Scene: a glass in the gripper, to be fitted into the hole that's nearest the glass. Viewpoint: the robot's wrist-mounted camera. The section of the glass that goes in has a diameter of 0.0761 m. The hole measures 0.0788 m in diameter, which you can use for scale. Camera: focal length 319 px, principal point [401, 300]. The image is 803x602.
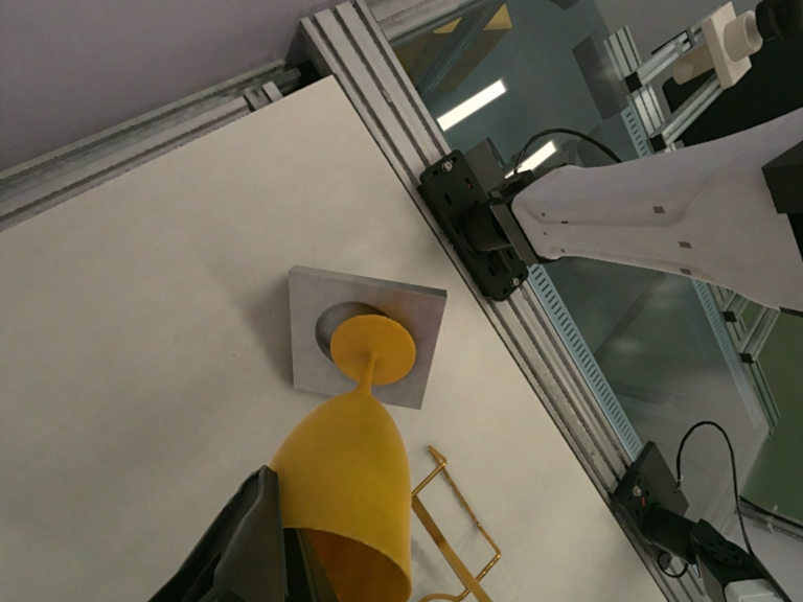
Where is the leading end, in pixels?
[372, 351]

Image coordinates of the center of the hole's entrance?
[357, 338]

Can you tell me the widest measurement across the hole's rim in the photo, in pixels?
86

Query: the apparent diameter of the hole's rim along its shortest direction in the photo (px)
68

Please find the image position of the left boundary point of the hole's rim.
[315, 325]

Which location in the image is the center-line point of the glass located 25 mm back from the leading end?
[368, 369]

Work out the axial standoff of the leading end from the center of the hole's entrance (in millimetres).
9.9

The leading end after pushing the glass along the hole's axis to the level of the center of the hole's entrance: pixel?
[374, 344]

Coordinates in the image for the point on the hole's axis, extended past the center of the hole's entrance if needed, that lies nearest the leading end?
[354, 345]

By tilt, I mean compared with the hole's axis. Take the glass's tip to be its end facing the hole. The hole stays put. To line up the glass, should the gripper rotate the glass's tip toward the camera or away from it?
Rotate the tip 2° toward the camera.

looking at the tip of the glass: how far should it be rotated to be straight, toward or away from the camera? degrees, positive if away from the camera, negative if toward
-2°

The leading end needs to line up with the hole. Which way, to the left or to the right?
Left

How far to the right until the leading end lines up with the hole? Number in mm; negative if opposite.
-17.1

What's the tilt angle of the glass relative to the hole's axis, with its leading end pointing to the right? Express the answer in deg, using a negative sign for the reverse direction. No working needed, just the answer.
-1

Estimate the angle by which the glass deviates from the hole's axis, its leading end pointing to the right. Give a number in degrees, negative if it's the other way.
-1

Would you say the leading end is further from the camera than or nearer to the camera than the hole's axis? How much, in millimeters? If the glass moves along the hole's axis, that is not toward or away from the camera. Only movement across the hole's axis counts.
0.1 mm further
